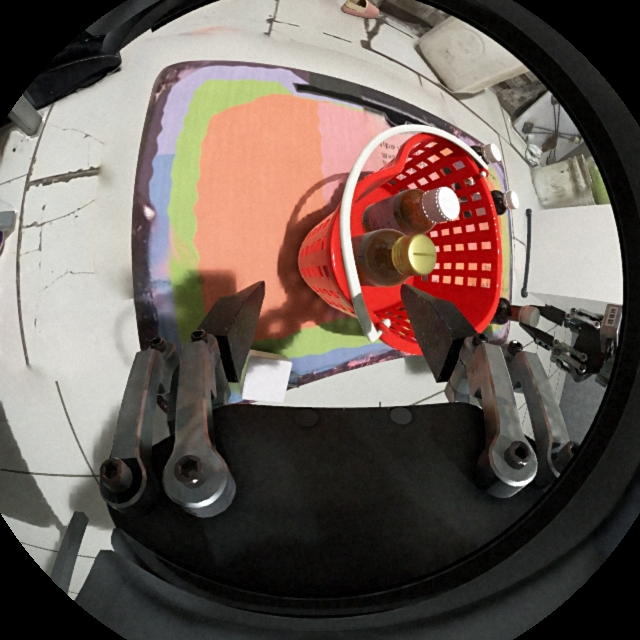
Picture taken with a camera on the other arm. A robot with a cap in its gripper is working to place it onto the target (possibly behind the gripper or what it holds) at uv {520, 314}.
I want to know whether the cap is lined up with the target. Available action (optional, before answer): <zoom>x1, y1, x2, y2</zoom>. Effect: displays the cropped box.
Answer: <zoom>470, 280, 570, 380</zoom>
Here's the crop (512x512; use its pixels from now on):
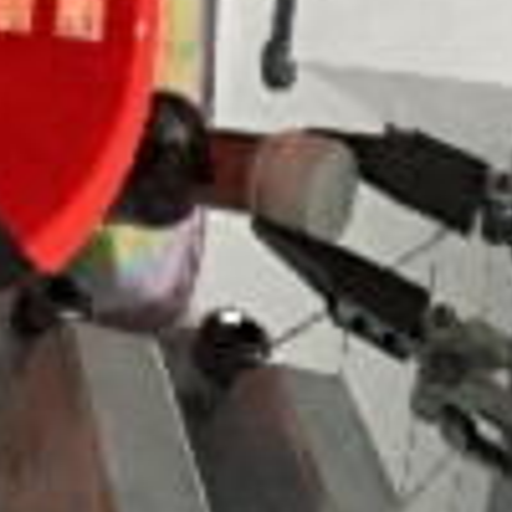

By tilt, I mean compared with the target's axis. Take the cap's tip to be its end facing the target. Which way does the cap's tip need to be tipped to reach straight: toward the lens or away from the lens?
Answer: Toward the lens, by 9°.
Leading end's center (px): [275, 183]
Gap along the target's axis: 5.9 mm

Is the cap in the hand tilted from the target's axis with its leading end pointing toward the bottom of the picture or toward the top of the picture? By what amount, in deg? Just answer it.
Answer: 5° up
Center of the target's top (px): [260, 175]
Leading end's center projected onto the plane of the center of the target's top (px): [258, 180]
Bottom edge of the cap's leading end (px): [264, 237]
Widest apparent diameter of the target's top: 86 px
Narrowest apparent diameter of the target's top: 30 px
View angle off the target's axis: 67°
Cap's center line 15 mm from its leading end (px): [316, 194]
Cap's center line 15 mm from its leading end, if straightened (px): [319, 190]

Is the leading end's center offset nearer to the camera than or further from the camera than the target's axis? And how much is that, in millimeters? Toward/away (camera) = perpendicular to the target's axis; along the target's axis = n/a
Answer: Hard to tell from this view: somewhere between 15.0 mm nearer and 3.0 mm further. A closer look or another angle would help.
